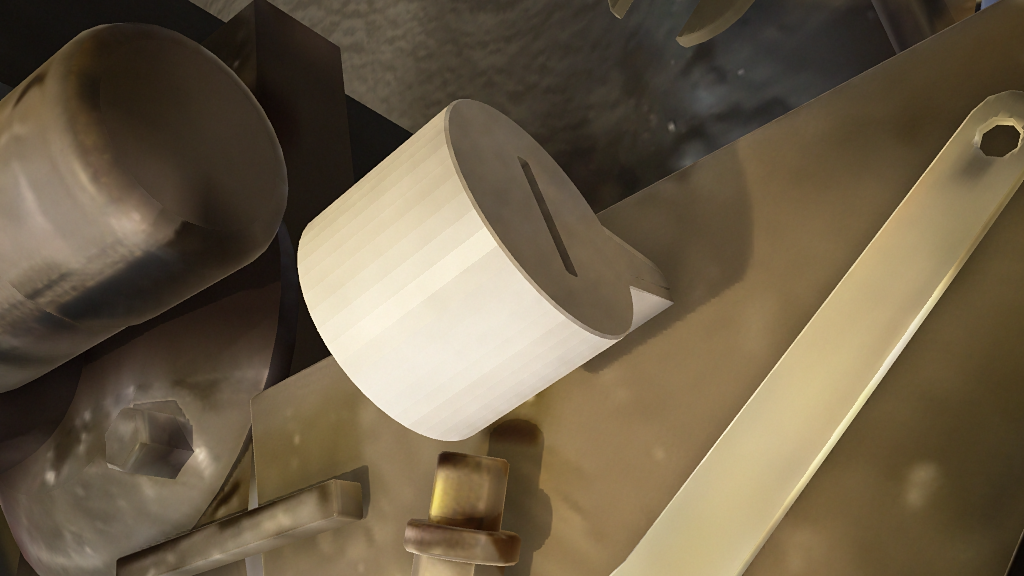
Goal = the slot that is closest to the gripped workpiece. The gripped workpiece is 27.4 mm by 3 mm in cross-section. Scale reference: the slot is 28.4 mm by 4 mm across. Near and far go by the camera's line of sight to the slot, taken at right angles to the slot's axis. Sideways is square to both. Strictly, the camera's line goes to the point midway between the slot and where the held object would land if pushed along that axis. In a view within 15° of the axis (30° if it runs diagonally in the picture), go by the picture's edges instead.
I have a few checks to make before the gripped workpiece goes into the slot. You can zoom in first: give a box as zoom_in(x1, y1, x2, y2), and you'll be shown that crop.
zoom_in(360, 0, 810, 450)
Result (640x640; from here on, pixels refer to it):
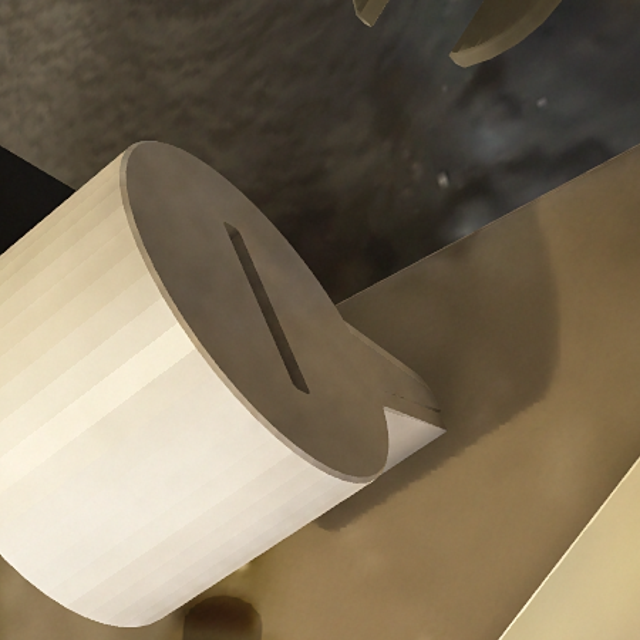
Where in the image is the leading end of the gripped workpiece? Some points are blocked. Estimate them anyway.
(409, 40)
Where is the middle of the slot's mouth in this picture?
(265, 305)
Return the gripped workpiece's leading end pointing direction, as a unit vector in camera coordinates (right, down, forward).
[-0.53, 0.84, 0.10]
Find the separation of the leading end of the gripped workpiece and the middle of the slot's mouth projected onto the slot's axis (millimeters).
36.3
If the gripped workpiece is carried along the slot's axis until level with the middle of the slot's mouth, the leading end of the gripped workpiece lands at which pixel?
(169, 232)
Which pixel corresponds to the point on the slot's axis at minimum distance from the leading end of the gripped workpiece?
(495, 134)
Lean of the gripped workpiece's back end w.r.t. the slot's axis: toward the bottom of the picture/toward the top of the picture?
up
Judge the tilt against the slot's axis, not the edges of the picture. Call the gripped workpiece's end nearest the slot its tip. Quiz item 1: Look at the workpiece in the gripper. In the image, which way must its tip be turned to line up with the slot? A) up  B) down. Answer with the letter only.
A
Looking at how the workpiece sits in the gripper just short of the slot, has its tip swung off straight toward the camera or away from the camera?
Its tip has swung 19° toward the camera.
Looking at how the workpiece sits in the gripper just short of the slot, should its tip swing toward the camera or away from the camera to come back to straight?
Its tip should swing 19° away from the camera.
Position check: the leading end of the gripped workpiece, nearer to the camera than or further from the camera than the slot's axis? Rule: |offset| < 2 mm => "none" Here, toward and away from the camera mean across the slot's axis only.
nearer
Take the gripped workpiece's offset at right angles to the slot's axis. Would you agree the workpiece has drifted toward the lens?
Yes
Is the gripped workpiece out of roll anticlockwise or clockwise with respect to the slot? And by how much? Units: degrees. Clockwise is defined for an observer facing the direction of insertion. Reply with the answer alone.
2° anticlockwise
